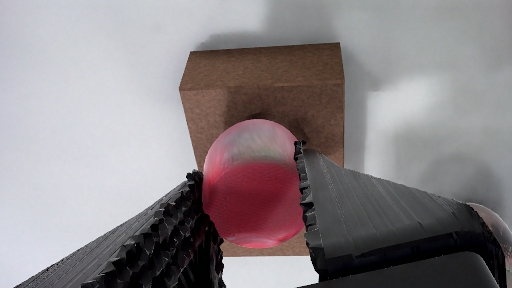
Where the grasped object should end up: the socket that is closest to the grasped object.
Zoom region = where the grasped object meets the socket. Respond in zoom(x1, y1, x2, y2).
zoom(100, 0, 360, 260)
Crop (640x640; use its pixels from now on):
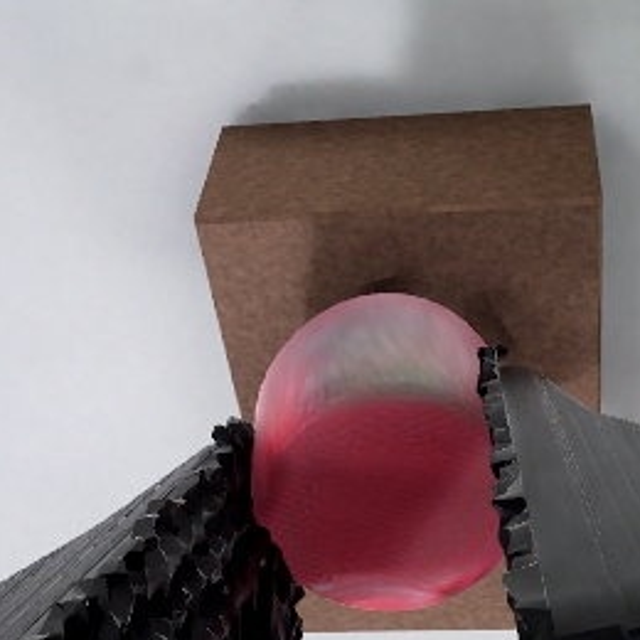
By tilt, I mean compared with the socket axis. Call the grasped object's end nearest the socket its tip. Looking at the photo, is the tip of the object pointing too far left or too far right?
It's pointing too far left.
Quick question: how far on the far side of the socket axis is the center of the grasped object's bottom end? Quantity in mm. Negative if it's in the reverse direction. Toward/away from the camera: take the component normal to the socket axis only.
-8.9
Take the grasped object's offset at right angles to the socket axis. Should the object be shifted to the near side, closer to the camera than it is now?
No
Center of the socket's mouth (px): (408, 393)
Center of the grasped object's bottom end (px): (381, 417)
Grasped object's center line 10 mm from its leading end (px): (387, 483)
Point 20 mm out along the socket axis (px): (399, 512)
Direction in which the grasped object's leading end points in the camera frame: [-0.07, -0.65, 0.75]
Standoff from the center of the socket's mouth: 14.3 mm
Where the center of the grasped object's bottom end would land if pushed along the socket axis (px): (388, 336)
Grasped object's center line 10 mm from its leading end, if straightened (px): (375, 482)
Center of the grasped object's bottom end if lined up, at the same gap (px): (402, 475)
